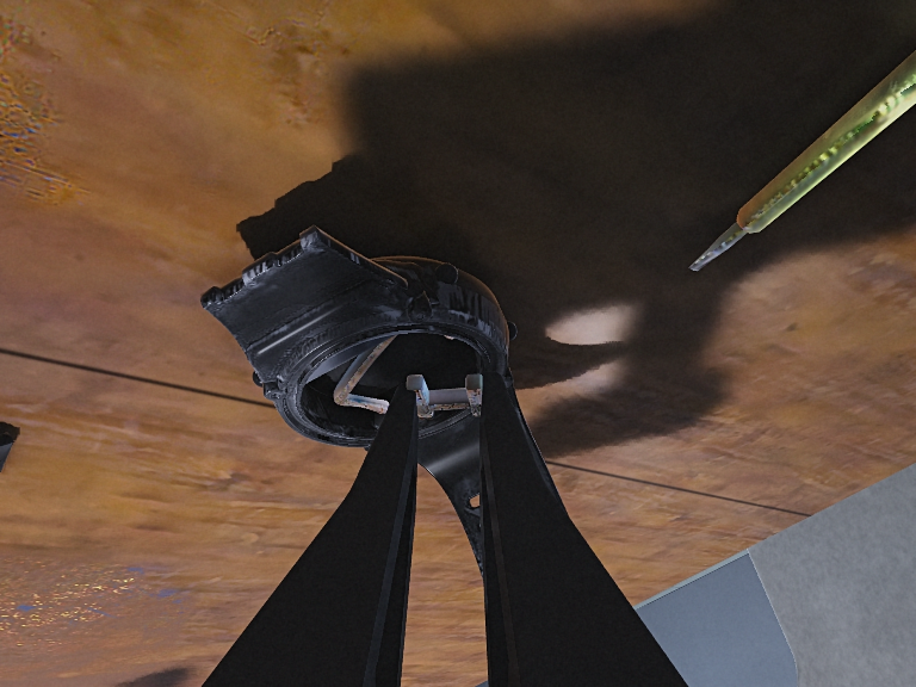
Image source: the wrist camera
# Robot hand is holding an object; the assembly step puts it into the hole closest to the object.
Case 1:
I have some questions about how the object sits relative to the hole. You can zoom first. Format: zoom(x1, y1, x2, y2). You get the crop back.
zoom(180, 40, 700, 560)
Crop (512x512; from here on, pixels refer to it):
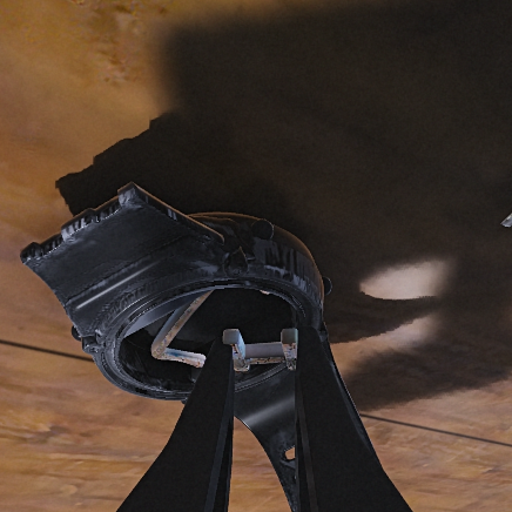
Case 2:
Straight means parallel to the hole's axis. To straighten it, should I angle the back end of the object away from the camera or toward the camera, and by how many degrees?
Toward the camera, 4 degrees
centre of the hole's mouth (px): (211, 343)
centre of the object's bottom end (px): (265, 342)
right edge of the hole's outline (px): (300, 322)
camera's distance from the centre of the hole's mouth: 16.2 cm
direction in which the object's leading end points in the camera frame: [0.01, -0.87, 0.49]
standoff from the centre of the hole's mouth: 3.1 mm
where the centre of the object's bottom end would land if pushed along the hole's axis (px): (261, 329)
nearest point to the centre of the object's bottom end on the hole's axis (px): (214, 356)
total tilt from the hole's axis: 14°
